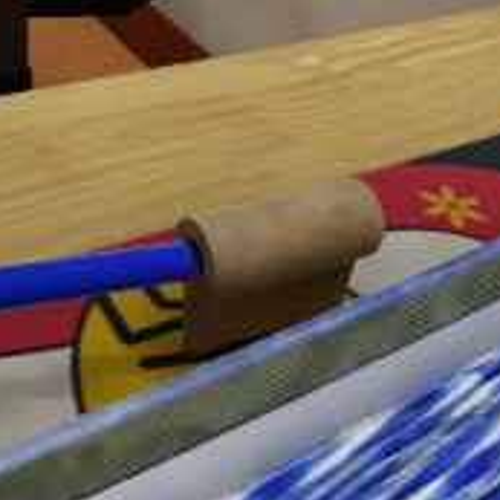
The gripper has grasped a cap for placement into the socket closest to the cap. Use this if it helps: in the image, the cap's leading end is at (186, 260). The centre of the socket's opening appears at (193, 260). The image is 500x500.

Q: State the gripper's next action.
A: Tilt the cap's rear end 5 deg down in the image, pivoting on its leading end. Move the cap 4.0 mm farther from the camera. Then push it straight in.

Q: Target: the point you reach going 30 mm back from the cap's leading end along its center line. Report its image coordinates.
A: (7, 287)

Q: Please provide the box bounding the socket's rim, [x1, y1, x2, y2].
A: [182, 237, 205, 283]

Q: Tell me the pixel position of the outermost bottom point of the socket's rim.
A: (199, 283)

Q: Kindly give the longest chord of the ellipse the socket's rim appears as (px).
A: 47 px

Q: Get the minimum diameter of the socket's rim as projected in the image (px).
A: 20 px

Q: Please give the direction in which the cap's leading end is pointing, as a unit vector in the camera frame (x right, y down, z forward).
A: [0.90, -0.14, 0.42]

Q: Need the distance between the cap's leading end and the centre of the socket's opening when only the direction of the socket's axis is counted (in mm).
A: 3.3 mm

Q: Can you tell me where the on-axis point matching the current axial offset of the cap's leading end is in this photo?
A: (176, 265)

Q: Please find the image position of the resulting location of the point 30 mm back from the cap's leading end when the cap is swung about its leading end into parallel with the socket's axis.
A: (10, 306)

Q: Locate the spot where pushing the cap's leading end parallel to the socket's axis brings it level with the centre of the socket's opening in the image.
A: (203, 256)
